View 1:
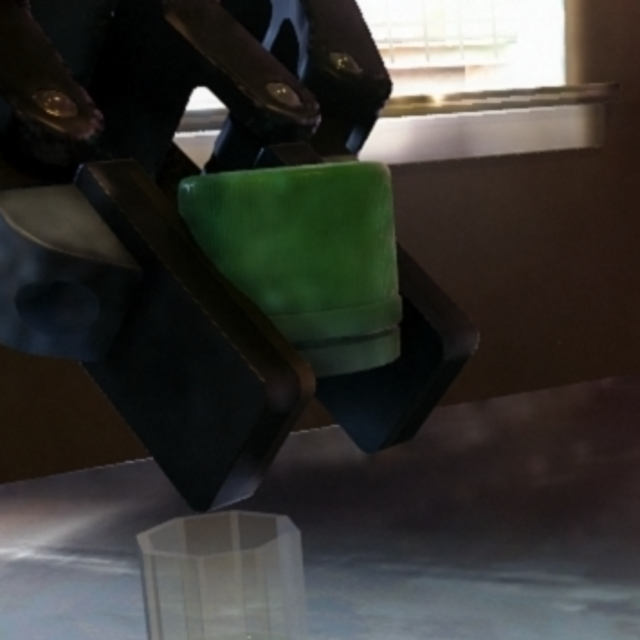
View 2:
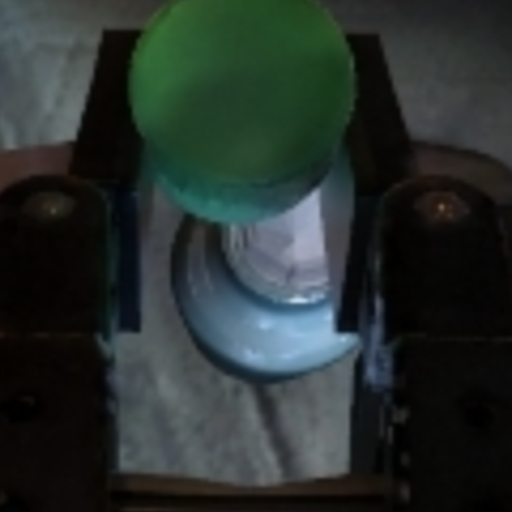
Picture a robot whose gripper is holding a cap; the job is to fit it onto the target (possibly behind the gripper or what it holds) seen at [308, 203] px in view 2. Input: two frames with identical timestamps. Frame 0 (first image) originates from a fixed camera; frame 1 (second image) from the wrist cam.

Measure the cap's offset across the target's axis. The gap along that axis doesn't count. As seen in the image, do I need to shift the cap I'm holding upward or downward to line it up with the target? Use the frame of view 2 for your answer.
downward
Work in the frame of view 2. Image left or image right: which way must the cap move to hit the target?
Image right
